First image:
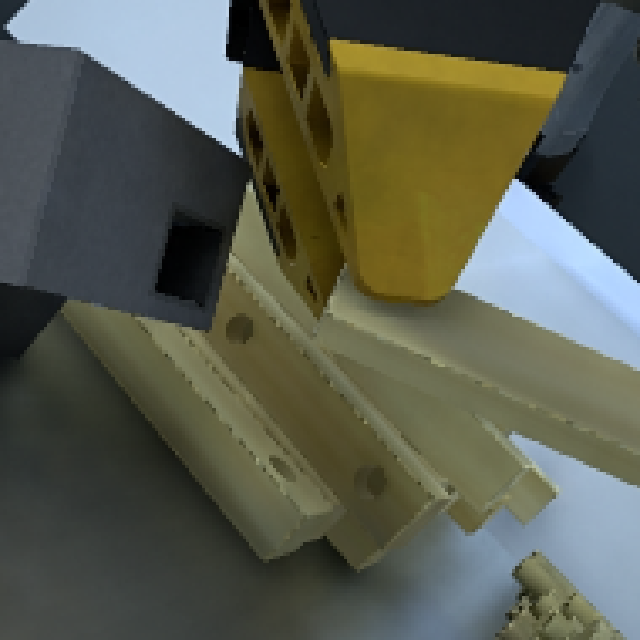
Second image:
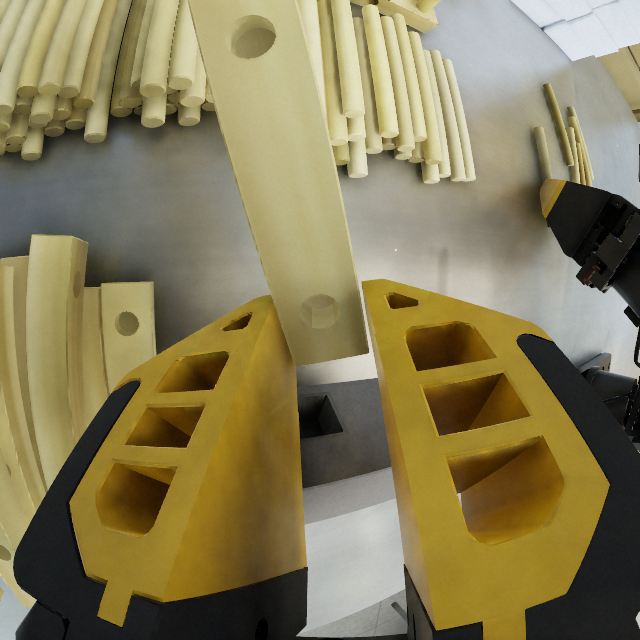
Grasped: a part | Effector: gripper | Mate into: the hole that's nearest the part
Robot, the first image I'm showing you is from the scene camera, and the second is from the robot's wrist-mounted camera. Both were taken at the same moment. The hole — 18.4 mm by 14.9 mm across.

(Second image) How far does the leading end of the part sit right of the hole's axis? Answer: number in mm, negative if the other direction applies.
-1
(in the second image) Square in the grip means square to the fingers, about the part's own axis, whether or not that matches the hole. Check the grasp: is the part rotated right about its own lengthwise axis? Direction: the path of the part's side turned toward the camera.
yes
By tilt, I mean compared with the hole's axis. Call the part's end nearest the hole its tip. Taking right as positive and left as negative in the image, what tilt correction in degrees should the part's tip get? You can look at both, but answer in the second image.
-25.4°
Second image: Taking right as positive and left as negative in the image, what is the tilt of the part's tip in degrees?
25.4°
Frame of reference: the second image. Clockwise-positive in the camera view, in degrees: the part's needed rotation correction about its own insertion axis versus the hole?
-18.1°
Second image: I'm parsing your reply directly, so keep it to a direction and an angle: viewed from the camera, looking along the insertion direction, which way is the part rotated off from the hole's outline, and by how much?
clockwise 18.1°
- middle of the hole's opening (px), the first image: (190, 259)
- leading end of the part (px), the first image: (332, 293)
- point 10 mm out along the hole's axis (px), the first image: (237, 269)
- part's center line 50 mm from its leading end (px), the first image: (598, 412)
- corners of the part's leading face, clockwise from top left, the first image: (356, 242), (324, 313), (310, 341), (339, 276)
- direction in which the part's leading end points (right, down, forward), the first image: [-0.91, -0.41, 0.02]
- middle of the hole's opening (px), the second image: (307, 416)
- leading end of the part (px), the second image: (330, 343)
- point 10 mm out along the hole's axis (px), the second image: (315, 395)
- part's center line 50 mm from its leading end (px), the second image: (276, 126)
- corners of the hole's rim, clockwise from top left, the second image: (271, 400), (326, 394), (343, 431), (284, 441)
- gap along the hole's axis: 29 mm
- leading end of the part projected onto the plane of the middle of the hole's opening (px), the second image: (305, 415)
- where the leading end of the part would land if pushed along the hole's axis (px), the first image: (190, 263)
